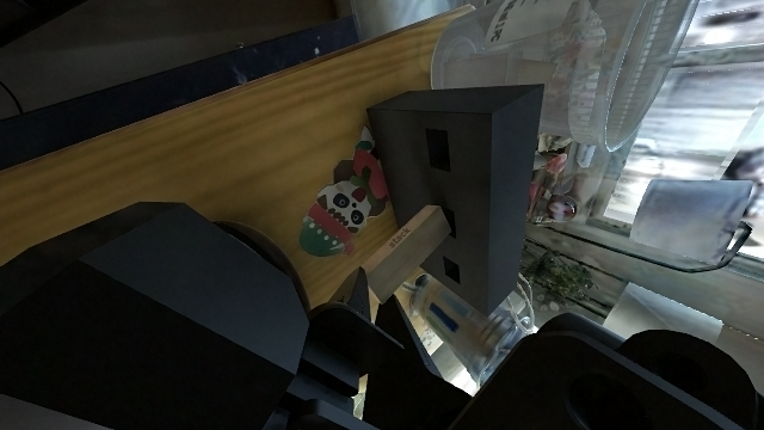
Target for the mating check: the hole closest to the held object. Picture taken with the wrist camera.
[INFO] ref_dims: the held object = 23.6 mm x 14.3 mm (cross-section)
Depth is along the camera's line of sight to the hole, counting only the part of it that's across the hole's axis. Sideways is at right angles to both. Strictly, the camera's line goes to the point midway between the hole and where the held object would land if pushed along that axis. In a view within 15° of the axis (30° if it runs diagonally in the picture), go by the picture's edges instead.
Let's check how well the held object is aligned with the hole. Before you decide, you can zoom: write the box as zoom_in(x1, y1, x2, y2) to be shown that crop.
zoom_in(300, 150, 460, 310)
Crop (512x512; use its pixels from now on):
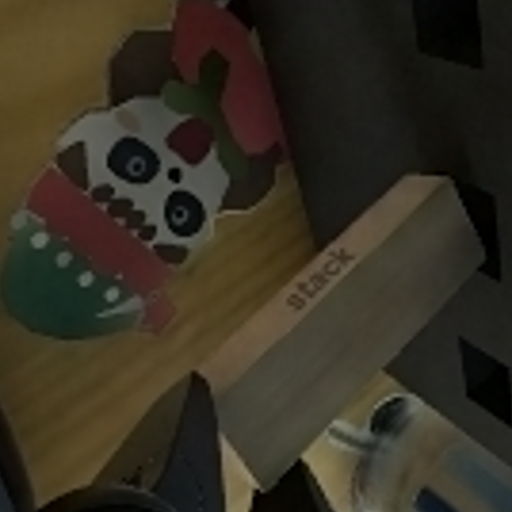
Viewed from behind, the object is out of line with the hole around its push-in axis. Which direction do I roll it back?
Clockwise
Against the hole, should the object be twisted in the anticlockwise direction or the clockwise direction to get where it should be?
clockwise
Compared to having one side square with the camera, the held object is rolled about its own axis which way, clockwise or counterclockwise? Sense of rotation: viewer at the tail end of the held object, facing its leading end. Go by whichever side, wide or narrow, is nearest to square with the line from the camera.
Clockwise
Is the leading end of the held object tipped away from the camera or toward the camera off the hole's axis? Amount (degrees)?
1 degree away
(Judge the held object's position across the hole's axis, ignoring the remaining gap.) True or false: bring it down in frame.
True
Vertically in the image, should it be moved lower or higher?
Lower
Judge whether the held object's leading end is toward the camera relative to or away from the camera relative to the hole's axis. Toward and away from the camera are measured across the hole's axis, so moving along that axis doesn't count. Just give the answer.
Toward
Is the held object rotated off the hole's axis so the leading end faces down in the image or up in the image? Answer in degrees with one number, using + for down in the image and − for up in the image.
-7
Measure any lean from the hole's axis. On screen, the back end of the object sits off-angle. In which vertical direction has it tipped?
Down
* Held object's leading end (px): (447, 215)
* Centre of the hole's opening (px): (468, 226)
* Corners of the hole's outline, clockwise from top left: (435, 169), (494, 194), (502, 283), (446, 253)
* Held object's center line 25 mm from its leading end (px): (379, 282)
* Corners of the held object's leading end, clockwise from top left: (405, 173), (450, 175), (488, 257), (444, 250)
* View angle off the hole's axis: 57 degrees
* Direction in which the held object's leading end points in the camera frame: [0.70, -0.59, 0.40]
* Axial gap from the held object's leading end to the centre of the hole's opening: 6.9 mm
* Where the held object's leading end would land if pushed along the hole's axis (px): (467, 200)
